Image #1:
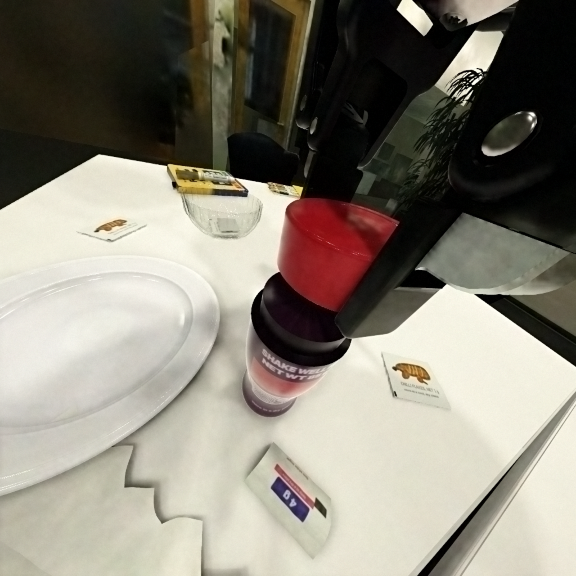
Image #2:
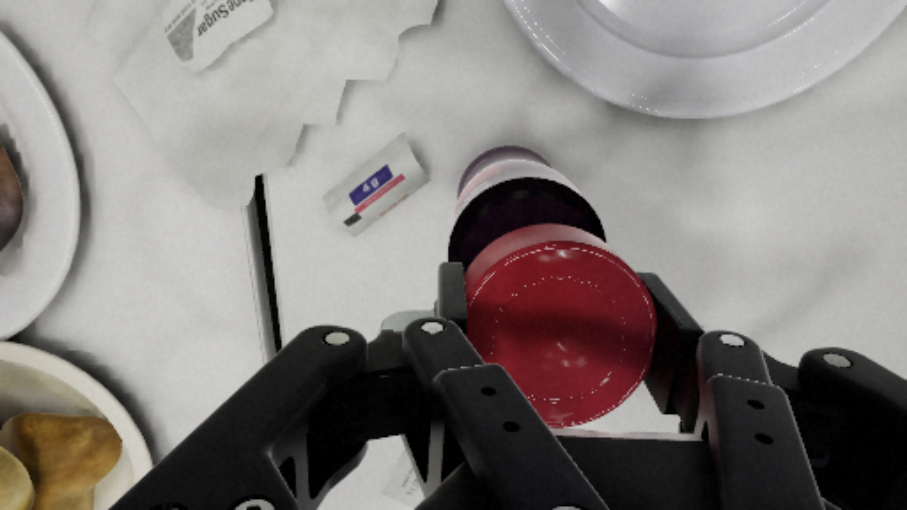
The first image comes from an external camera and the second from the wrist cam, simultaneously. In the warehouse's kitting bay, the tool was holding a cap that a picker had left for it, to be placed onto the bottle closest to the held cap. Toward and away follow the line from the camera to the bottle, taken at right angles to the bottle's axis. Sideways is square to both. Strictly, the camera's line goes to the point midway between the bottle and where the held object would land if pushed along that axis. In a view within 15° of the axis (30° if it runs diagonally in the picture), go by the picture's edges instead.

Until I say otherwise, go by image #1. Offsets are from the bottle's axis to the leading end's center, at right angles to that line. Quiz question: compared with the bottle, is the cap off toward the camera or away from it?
Away from it
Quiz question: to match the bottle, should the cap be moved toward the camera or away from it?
Toward it
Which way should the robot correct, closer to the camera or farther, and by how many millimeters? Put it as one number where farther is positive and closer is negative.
-7.8 mm
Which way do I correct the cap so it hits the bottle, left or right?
left
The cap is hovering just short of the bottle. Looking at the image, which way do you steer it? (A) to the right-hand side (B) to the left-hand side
B
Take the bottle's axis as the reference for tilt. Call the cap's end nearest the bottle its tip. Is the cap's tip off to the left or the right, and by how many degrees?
The right, 2.8°
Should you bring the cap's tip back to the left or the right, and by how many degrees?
The left, 2.8°
